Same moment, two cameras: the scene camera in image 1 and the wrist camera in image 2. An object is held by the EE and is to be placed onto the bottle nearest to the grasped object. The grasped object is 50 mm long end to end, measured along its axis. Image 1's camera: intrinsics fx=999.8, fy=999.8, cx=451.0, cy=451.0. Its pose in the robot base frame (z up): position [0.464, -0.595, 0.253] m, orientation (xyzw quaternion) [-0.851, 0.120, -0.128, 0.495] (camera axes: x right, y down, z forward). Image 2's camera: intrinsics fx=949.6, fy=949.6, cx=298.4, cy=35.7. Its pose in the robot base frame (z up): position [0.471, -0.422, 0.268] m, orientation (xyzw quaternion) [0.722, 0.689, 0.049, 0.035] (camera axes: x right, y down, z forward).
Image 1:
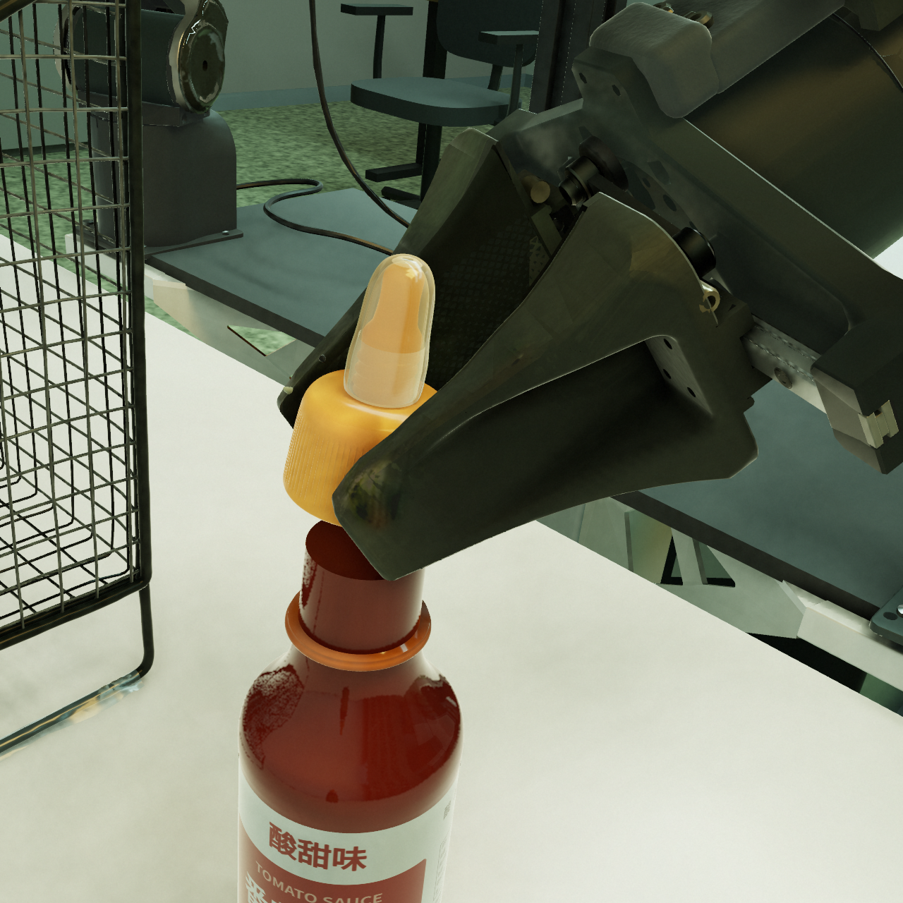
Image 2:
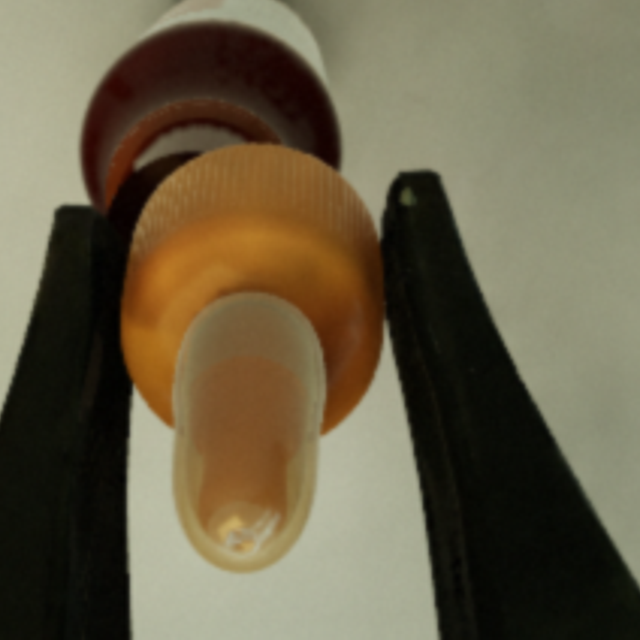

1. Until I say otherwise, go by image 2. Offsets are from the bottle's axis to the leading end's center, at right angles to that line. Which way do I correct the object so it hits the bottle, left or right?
left

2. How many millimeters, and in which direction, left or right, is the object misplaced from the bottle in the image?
9 mm, right

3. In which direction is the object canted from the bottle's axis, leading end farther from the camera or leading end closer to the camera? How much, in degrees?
7° closer

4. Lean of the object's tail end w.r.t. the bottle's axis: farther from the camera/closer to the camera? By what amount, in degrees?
7° farther
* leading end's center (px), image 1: (362, 490)
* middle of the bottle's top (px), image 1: (367, 543)
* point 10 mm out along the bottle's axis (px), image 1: (370, 501)
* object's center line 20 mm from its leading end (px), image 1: (379, 403)
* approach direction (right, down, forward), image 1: [-0.10, 0.87, 0.48]
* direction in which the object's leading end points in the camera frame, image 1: [-0.21, 0.87, 0.44]
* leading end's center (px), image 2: (256, 258)
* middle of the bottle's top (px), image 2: (192, 237)
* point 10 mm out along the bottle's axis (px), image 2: (185, 263)
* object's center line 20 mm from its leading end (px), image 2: (252, 341)
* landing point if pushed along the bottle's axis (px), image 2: (257, 241)
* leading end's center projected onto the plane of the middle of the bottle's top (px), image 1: (360, 518)

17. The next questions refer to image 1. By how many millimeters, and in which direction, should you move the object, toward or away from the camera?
9 mm toward the camera

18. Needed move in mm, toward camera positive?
9 mm
